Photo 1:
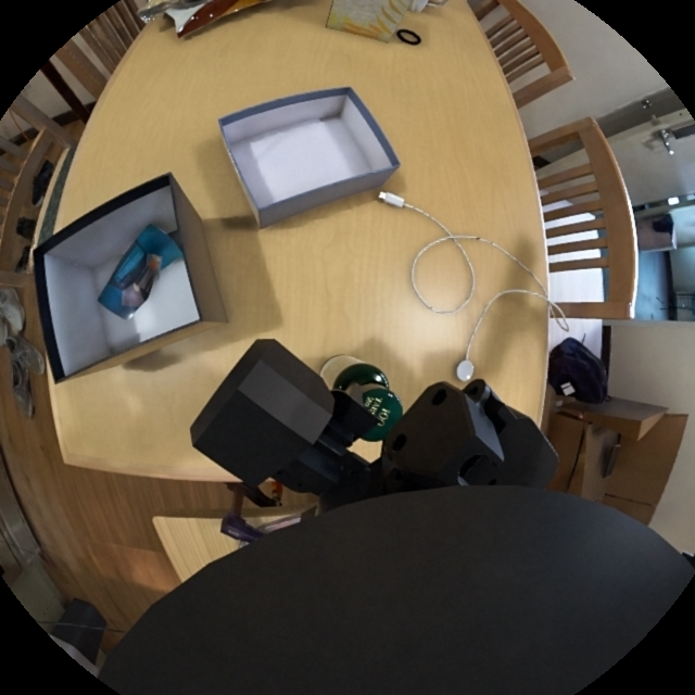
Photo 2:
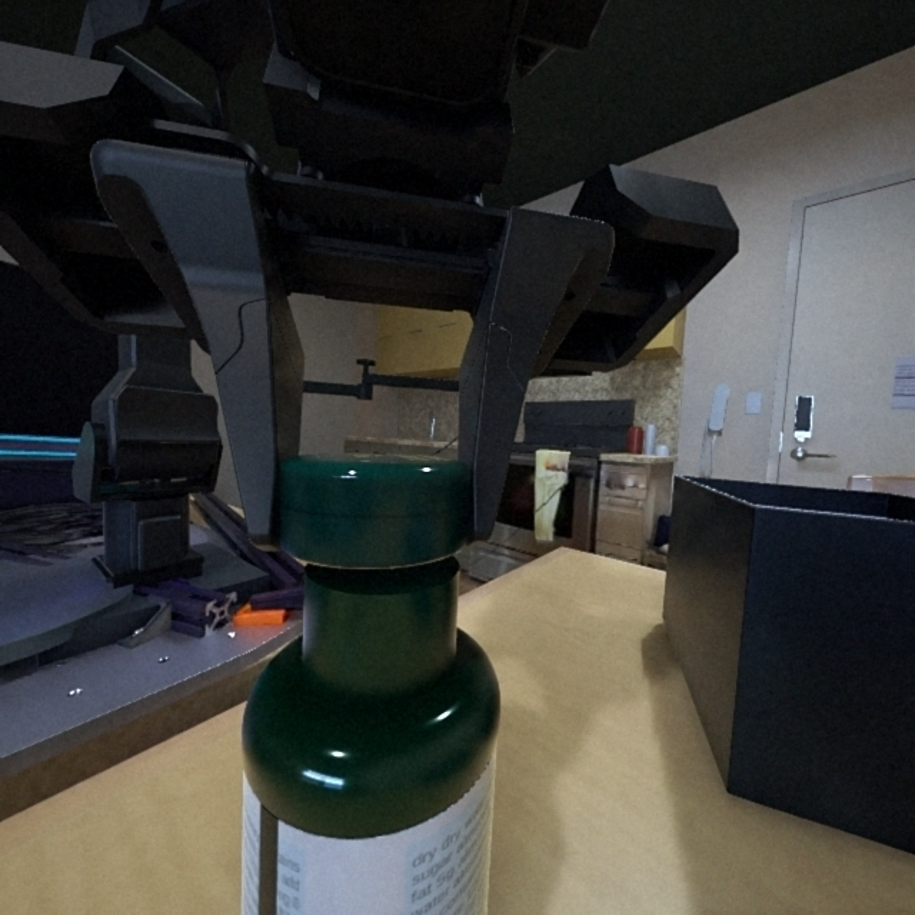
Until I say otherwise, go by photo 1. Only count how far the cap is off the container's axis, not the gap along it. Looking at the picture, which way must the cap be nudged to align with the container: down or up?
Up
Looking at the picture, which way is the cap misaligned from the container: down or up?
Down
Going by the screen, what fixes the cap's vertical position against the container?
Bring it higher
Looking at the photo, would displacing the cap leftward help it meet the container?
No
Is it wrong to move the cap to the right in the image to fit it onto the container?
No
